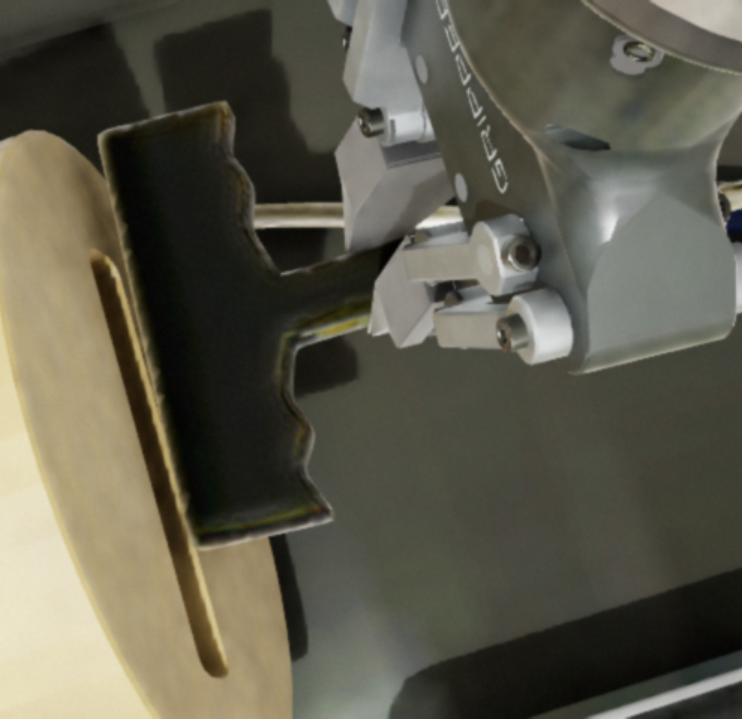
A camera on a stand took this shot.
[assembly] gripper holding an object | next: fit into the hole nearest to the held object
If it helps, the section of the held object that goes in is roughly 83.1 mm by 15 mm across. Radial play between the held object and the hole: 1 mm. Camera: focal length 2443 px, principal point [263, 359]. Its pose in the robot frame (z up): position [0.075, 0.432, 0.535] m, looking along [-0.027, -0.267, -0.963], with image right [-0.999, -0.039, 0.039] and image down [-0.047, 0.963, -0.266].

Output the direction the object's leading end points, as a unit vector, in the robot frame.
[0.95, 0.26, -0.20]

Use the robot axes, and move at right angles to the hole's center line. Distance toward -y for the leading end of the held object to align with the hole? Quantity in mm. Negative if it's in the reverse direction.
-22

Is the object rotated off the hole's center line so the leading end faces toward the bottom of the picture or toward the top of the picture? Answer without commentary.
up

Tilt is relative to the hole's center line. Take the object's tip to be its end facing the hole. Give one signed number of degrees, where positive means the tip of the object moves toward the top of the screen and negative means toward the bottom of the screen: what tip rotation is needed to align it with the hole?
-4.7

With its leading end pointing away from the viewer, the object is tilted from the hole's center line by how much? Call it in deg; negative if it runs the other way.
-7.4

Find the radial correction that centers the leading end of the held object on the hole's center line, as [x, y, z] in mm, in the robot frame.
[-7.1, 21.7, 0.0]

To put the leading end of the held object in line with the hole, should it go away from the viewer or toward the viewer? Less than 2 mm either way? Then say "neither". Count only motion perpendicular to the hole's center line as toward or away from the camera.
toward

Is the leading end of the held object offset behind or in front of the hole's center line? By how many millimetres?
6 mm behind

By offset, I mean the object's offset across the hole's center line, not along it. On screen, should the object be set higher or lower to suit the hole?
lower

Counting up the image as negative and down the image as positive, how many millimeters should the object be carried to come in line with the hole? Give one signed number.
+22 mm

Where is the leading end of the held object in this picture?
[144, 340]

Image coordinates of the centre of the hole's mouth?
[158, 460]

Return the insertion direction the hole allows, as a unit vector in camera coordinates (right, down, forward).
[-0.92, 0.33, 0.22]

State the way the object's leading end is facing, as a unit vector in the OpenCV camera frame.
[-0.96, 0.26, 0.10]

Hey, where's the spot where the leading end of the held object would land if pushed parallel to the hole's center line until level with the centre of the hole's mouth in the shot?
[126, 347]

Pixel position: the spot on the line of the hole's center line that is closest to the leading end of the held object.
[176, 453]
